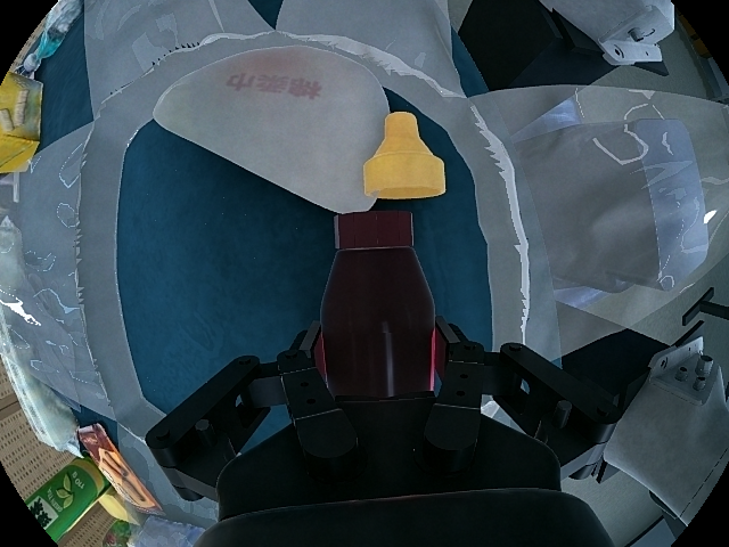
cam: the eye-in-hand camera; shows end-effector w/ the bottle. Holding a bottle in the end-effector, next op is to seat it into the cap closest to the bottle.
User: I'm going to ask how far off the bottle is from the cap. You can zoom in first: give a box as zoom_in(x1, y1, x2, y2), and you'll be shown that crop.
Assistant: zoom_in(220, 130, 580, 490)
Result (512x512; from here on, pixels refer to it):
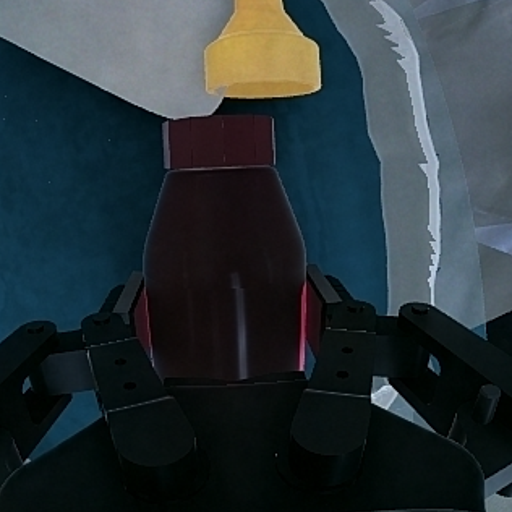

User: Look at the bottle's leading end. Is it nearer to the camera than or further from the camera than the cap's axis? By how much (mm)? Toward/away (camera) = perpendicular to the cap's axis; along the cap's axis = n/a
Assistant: Can't tell exactly from this view: somewhere between 19.0 mm nearer and 3.0 mm nearer. I'd look again from closer, or from another side.

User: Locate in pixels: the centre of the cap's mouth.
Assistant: (263, 90)

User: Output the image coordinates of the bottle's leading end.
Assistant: (218, 120)

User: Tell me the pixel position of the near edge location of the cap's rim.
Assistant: (266, 81)

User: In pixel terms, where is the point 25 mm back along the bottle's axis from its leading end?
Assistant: (221, 195)

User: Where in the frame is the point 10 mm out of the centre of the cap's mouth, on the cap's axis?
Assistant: (264, 116)

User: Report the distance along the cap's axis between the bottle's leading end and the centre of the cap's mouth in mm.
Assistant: 12.1 mm

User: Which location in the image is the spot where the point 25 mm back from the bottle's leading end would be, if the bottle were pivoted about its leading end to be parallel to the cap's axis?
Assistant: (221, 195)

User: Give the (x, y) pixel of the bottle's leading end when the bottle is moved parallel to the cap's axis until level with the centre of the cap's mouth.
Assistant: (216, 85)

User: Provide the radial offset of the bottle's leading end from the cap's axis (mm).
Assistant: 23.0
